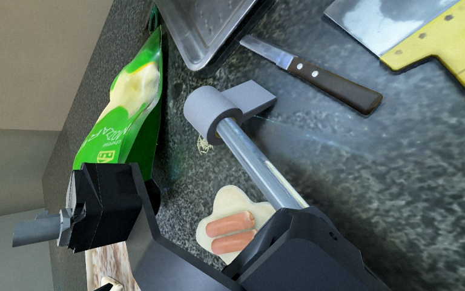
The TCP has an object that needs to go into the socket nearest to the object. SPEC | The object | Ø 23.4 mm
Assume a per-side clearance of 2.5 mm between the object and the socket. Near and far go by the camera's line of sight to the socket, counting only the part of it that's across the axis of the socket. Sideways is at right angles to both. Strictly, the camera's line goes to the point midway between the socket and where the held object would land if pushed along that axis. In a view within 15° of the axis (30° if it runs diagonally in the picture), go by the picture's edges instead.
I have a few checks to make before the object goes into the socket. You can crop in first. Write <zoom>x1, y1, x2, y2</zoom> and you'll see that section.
<zoom>190, 100, 300, 210</zoom>
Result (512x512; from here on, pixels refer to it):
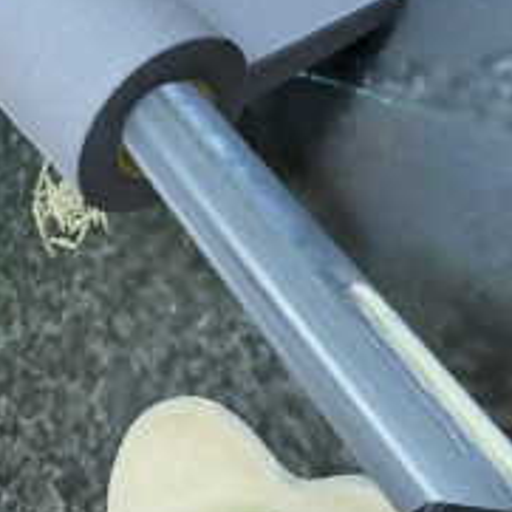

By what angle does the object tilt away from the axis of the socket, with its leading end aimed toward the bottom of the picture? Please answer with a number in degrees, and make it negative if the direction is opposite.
-5.3

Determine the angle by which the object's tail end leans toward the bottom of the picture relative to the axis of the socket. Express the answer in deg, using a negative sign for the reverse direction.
5.3

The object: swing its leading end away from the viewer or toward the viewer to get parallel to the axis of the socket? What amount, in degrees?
9.5° toward

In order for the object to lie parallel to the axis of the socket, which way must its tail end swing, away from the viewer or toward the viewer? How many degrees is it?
9.5° away

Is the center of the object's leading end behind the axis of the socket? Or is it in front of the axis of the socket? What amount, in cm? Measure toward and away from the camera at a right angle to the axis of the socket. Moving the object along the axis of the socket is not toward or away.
0.87 cm in front

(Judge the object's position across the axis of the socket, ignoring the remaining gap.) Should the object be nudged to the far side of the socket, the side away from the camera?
Yes

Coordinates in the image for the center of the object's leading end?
(164, 121)

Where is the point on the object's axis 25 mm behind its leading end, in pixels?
(213, 182)

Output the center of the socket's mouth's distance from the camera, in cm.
23.6 cm

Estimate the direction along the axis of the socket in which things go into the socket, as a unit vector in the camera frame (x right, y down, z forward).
[-0.62, -0.62, 0.47]

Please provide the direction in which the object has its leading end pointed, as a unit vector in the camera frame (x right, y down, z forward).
[-0.49, -0.63, 0.61]

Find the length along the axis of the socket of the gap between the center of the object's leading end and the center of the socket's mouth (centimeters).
0.32

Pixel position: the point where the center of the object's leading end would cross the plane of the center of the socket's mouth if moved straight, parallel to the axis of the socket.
(156, 114)
